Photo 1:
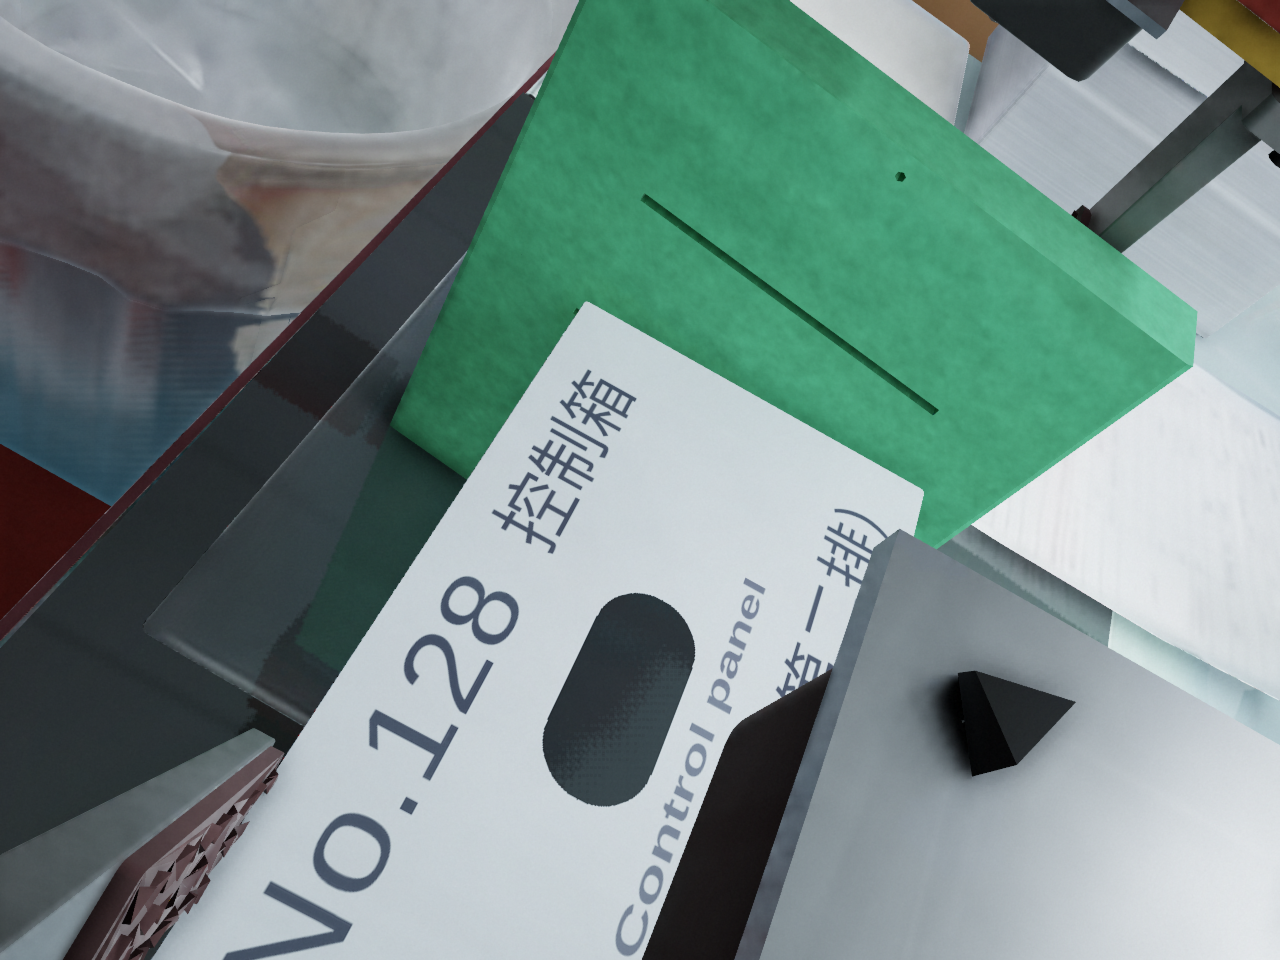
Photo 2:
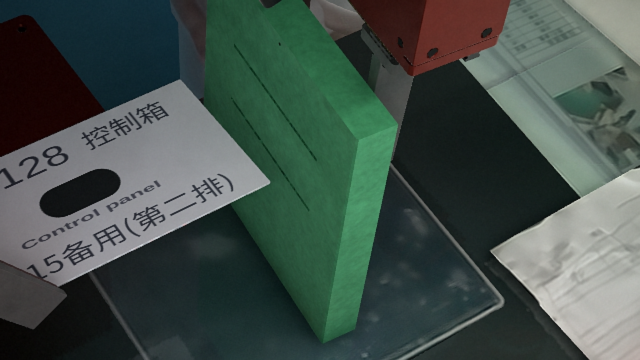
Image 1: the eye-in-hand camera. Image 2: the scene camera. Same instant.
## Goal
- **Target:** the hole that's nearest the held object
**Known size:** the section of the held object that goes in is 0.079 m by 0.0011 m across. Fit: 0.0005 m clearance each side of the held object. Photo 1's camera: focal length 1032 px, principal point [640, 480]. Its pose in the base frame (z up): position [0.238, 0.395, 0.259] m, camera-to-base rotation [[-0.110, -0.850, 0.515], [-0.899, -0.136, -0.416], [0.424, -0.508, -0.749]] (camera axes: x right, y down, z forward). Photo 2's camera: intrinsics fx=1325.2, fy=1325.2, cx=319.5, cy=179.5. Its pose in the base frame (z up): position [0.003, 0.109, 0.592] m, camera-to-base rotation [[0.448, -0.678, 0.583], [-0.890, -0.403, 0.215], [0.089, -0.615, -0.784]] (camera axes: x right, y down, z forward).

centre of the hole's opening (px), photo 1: [791, 306]
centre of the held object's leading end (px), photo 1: [756, 396]
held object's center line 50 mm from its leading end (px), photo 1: [676, 581]
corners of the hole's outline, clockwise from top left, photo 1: [644, 192], [939, 410], [933, 415], [640, 200]
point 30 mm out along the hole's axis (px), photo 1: [745, 385]
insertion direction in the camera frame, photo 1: [0.40, -0.64, 0.66]
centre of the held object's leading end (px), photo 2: [224, 129]
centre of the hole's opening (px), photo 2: [274, 100]
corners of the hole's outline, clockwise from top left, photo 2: [234, 43], [316, 158], [316, 161], [234, 46]
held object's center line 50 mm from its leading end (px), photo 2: [129, 172]
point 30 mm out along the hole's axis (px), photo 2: [217, 122]
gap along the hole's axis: 28.1 mm
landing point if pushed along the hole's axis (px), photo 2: [277, 109]
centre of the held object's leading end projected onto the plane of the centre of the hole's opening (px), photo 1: [797, 322]
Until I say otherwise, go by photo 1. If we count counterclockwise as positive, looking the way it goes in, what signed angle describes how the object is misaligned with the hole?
5°
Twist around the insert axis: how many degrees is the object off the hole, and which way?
5°, counterclockwise
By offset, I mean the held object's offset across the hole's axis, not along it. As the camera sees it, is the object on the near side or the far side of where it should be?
the far side
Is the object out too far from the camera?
Yes
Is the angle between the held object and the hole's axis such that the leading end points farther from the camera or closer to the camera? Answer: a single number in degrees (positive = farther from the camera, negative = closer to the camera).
-1
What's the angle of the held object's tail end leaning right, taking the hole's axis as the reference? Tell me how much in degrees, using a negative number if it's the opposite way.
+4
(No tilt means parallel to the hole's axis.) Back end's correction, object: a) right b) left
b
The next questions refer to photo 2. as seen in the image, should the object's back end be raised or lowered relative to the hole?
it should be raised.
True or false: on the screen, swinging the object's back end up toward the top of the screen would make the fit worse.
False
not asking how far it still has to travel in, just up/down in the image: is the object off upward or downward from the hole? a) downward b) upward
a
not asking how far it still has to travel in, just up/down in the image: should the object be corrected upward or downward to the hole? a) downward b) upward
b
